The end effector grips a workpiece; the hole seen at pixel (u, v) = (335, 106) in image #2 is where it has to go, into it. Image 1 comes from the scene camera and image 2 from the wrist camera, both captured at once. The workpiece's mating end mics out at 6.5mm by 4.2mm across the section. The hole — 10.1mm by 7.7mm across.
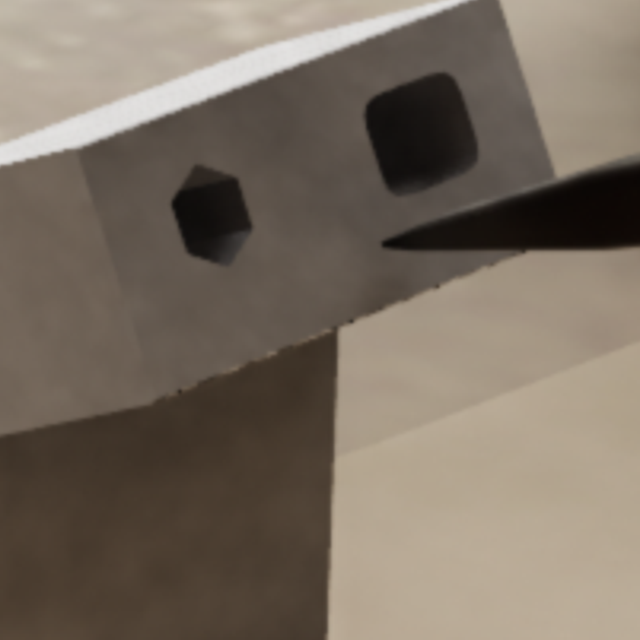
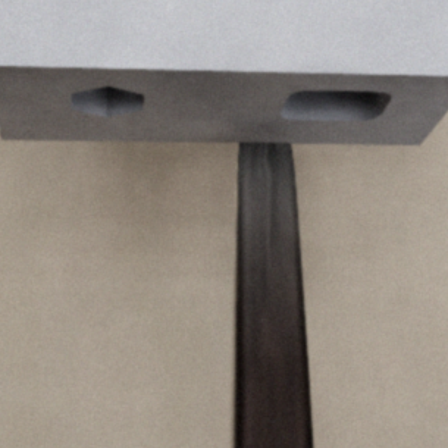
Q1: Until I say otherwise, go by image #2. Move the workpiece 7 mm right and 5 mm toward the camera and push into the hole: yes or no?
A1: No. Tilt the workpiece's back end 3° toward the camera, pivoting on its leading end. Then make that move, and push it straight in.
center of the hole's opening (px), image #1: x=421, y=134
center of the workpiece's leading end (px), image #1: x=406, y=235
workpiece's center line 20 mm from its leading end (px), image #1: x=599, y=205
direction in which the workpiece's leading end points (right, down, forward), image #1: [-0.59, 0.10, 0.80]
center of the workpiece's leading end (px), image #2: x=265, y=143
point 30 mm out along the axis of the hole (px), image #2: x=357, y=428
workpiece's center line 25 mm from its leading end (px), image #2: x=270, y=400
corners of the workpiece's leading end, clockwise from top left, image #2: x=238, y=141, x=293, y=142, x=291, y=145, x=237, y=144
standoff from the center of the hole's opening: 2 mm
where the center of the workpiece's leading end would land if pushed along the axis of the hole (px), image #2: x=264, y=128
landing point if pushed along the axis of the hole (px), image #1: x=391, y=238

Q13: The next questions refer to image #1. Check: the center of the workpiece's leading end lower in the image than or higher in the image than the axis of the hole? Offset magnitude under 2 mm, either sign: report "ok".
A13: lower

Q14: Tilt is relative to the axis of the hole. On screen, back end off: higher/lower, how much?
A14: Lower, 3°

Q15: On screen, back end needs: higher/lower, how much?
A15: Higher, 3°
